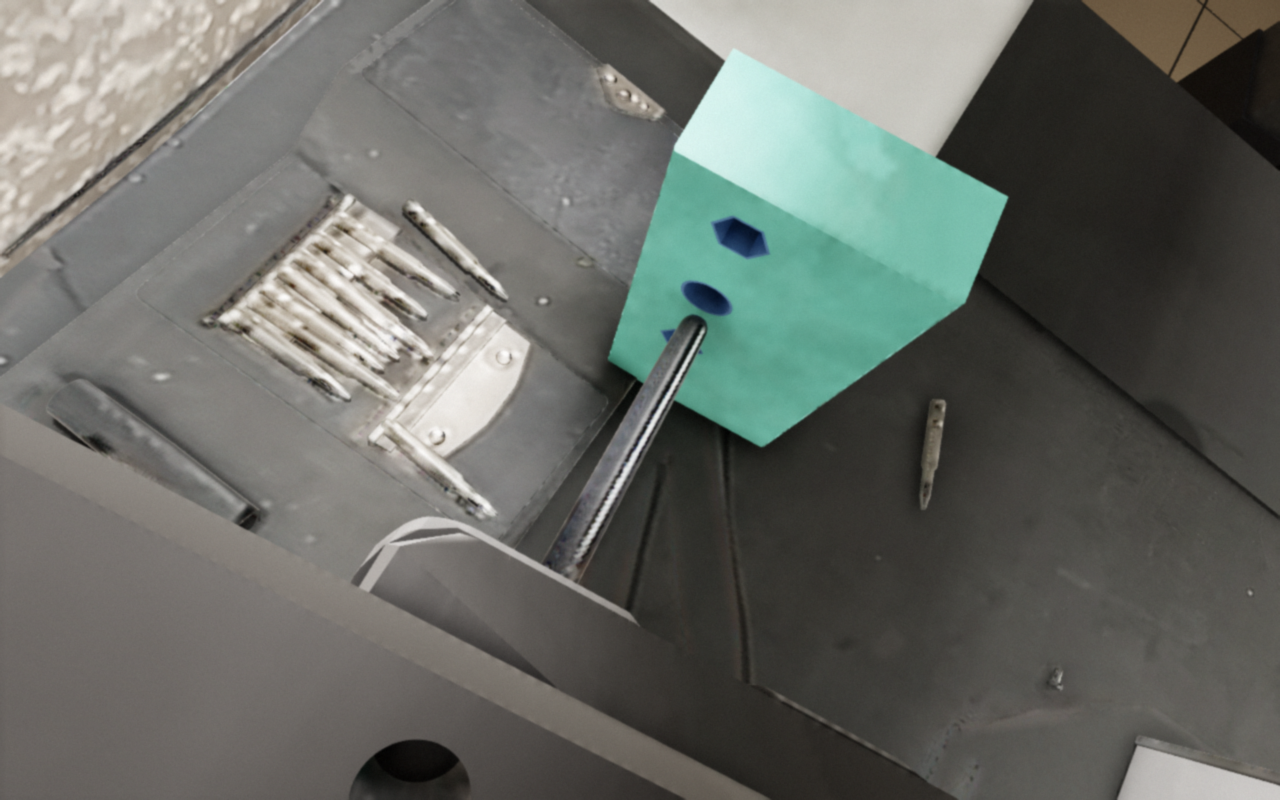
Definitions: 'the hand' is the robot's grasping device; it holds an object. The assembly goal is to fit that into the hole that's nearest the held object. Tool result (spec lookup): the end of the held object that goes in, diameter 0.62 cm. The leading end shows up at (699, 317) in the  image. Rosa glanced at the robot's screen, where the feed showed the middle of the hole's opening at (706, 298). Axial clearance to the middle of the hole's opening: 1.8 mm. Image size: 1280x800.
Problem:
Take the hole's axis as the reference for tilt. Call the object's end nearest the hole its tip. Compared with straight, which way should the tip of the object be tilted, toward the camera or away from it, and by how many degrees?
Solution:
Away from the camera, 4°

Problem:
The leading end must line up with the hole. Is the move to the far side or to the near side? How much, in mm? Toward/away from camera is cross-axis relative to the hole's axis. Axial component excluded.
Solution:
near side, 4.1 mm
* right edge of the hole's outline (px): (729, 310)
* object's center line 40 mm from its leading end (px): (595, 508)
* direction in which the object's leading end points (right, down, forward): [0.47, -0.85, 0.25]
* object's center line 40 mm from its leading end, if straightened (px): (597, 507)
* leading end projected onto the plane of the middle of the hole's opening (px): (704, 309)
